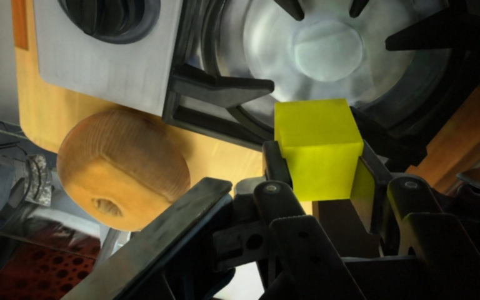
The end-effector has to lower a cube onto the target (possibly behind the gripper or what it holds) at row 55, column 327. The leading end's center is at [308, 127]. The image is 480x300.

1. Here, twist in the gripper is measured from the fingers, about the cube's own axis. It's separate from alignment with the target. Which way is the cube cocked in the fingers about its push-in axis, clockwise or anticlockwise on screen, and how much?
anticlockwise, 2°

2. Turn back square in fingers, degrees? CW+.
+2°

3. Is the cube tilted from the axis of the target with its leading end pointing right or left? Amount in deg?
Left, 10 degrees

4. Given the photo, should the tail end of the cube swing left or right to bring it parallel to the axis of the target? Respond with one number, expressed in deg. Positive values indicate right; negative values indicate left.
-10

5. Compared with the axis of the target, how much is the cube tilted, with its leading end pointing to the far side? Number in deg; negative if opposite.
+1

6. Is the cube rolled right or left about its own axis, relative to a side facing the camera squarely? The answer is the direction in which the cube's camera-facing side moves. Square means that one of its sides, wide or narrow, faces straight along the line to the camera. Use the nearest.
Right

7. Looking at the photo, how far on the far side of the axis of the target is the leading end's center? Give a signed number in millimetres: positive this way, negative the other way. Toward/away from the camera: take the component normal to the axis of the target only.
+16.7

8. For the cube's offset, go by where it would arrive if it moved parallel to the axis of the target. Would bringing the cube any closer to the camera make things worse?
No
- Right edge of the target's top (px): [361, 53]
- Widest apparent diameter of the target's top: 67 px
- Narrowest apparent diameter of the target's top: 57 px
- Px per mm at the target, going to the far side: 2.0
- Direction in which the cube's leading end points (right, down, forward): [-0.04, -0.66, 0.75]
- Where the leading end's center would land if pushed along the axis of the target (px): [308, 86]
